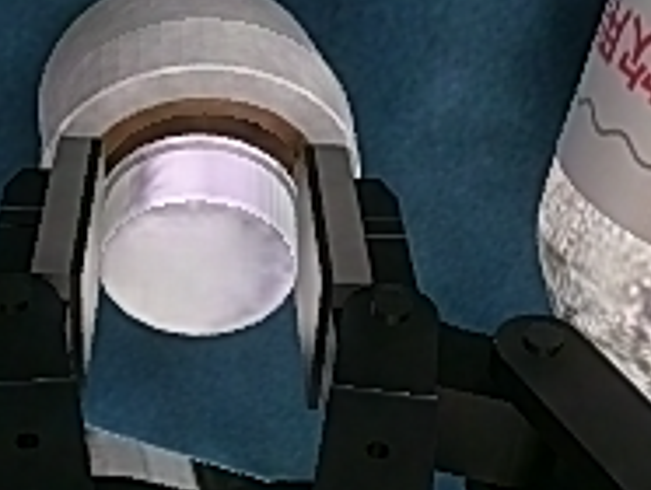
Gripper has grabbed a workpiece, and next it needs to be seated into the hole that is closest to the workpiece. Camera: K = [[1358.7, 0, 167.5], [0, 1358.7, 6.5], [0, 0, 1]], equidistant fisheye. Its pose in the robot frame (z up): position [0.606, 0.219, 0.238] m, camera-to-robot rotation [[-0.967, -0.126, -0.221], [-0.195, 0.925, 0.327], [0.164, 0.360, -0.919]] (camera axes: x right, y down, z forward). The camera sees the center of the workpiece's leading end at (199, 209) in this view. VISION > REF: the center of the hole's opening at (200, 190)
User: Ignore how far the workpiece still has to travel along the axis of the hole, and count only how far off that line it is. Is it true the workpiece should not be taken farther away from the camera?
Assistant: No
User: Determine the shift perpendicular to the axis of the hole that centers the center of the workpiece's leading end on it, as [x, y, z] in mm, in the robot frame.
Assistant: [-0.8, 1.5, -0.4]
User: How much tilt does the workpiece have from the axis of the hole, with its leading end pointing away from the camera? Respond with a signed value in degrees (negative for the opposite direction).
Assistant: 3
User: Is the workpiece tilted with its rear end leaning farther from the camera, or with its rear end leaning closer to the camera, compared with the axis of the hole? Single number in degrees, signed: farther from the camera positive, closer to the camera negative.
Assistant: -3
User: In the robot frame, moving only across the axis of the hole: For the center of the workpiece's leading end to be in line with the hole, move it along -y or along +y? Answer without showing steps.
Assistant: +y
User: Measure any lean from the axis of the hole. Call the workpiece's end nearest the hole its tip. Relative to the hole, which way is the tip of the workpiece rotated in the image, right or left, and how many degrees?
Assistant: Right, 3 degrees
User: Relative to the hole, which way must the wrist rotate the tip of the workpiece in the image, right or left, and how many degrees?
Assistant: Left, 3 degrees
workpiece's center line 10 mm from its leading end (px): (198, 255)
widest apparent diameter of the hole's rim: 206 px
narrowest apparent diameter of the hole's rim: 144 px
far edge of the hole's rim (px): (204, 259)
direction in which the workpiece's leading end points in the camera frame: [0.04, -0.57, 0.82]
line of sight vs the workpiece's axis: 44°
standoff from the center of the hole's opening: 6.0 mm
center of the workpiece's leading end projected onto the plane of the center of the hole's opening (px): (198, 182)
